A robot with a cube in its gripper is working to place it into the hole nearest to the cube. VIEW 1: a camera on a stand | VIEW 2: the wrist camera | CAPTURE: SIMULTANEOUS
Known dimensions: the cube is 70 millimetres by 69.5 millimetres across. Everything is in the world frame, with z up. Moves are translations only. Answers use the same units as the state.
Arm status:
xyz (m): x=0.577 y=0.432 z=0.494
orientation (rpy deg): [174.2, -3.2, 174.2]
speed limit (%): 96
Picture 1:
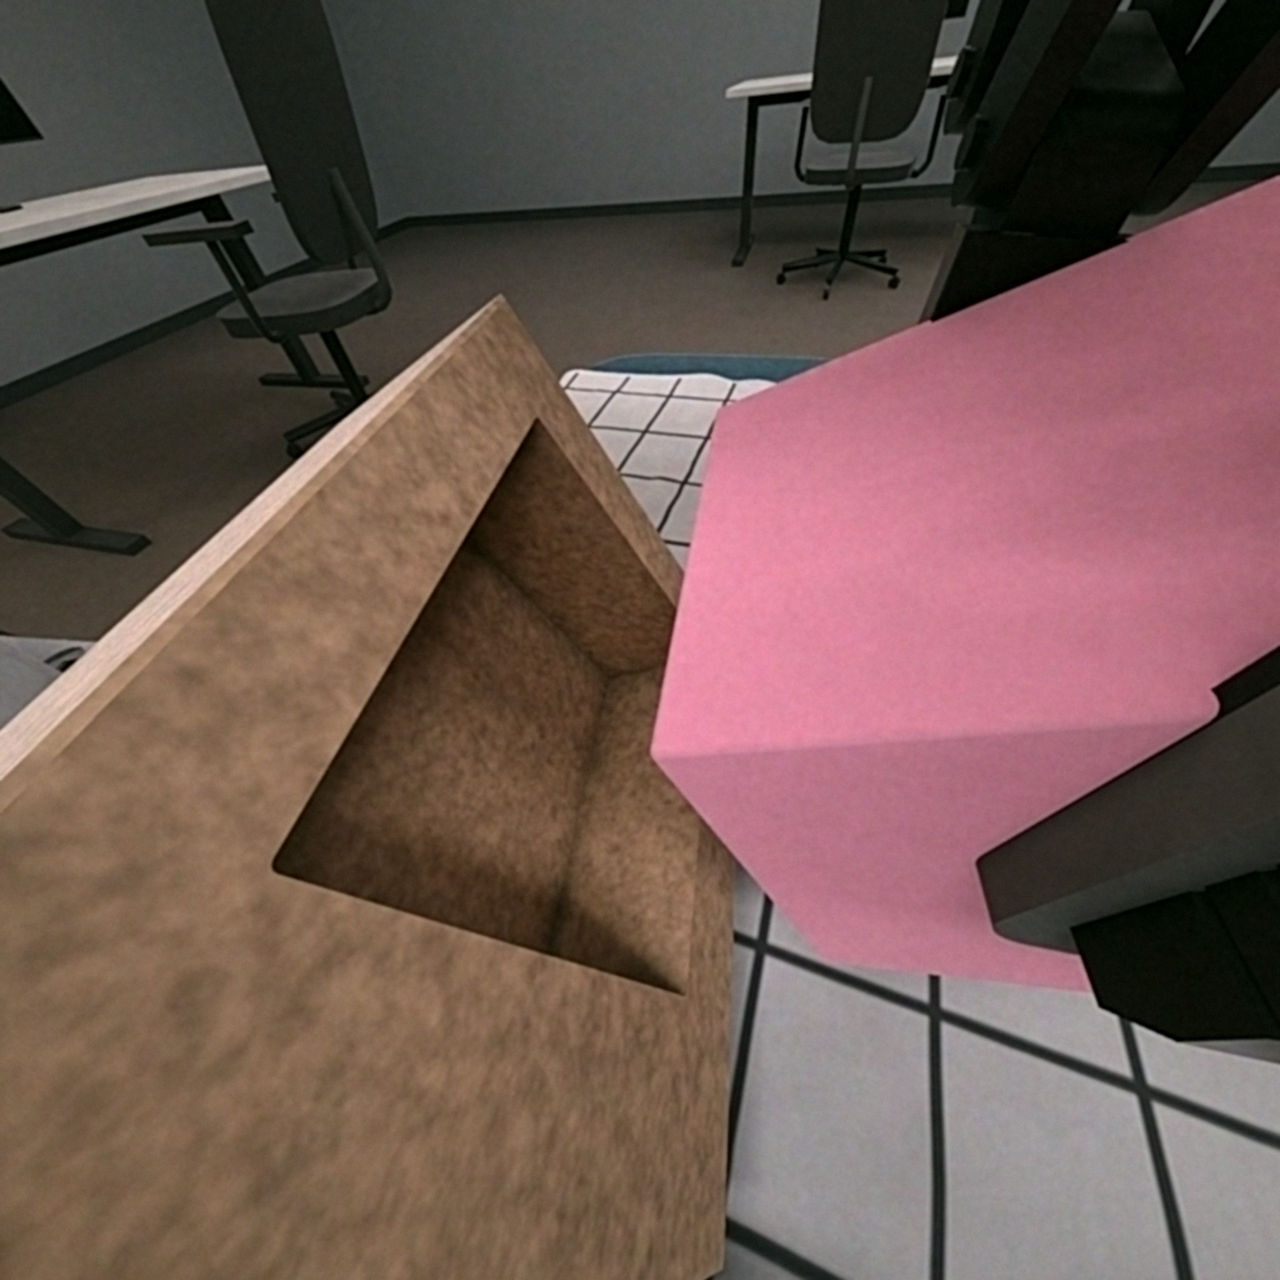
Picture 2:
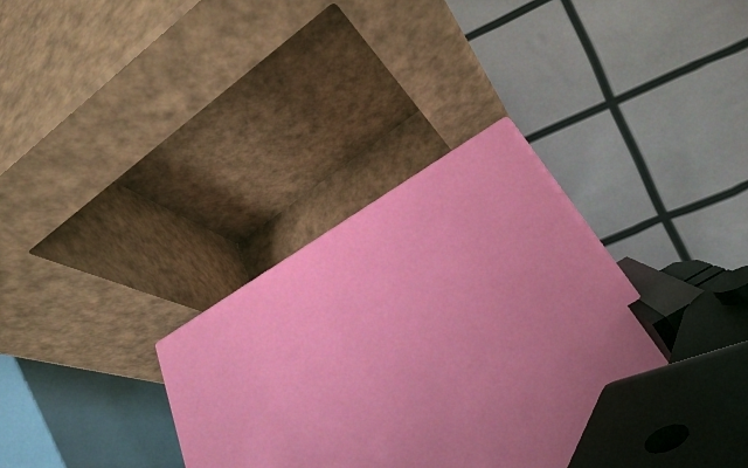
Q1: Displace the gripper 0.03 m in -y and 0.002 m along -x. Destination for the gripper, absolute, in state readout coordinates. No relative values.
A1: x=0.575 y=0.402 z=0.494
